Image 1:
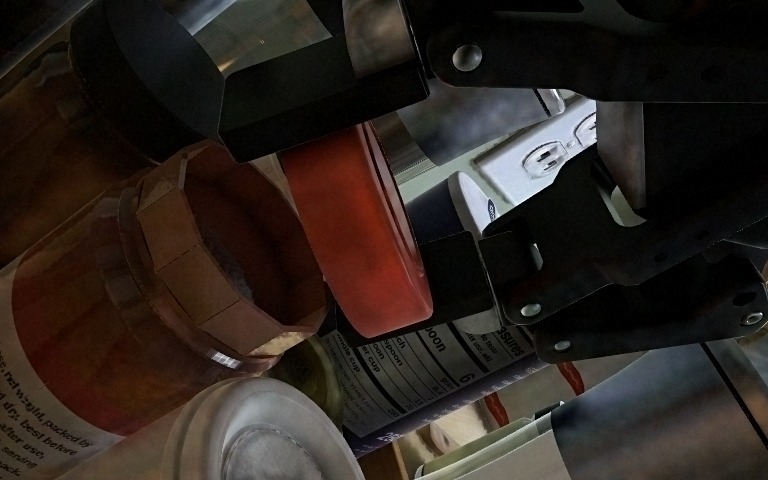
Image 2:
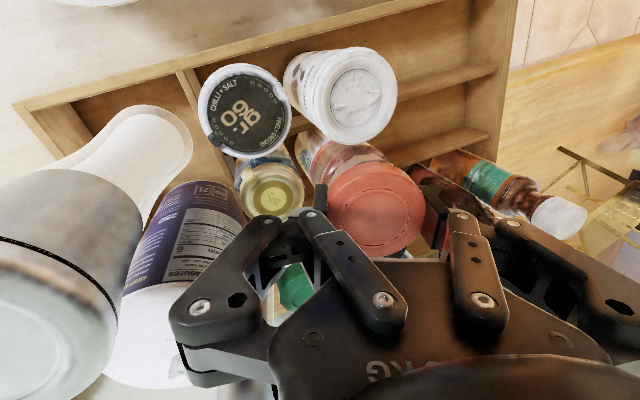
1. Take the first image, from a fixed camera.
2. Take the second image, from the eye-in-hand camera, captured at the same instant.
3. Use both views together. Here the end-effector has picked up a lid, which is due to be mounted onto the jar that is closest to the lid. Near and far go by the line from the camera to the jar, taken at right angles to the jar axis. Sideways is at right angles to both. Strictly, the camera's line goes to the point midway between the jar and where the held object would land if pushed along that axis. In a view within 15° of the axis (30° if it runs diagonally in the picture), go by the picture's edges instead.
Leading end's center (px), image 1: (328, 217)
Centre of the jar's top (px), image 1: (262, 234)
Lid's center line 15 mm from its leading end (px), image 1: (392, 193)
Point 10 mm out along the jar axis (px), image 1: (298, 211)
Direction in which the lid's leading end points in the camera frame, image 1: [-0.93, 0.34, 0.11]
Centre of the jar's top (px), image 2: (368, 195)
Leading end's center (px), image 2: (370, 206)
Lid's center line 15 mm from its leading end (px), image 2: (375, 219)
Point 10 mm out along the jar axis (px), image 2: (374, 202)
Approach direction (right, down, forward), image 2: [-0.27, -0.46, 0.85]
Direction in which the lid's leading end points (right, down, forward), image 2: [0.00, -0.48, 0.88]
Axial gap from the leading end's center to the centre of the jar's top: 14.2 mm
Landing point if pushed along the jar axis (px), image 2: (360, 195)
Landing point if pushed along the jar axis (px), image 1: (277, 249)
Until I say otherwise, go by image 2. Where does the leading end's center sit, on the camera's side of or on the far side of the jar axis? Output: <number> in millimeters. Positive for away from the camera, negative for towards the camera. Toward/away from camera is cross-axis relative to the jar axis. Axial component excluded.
-3.9
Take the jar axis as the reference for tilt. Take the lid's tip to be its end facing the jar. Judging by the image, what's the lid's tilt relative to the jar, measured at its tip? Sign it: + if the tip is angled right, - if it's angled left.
11.4°
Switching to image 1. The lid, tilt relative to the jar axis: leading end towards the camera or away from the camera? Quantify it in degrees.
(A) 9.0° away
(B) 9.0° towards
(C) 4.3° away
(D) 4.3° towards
B
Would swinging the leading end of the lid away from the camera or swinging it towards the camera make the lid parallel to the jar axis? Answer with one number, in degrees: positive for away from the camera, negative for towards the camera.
9.0
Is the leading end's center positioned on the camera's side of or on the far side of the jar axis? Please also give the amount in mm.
Far side, 2.3 mm
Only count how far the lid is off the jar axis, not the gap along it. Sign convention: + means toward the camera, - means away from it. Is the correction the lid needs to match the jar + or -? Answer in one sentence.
The correction is +.
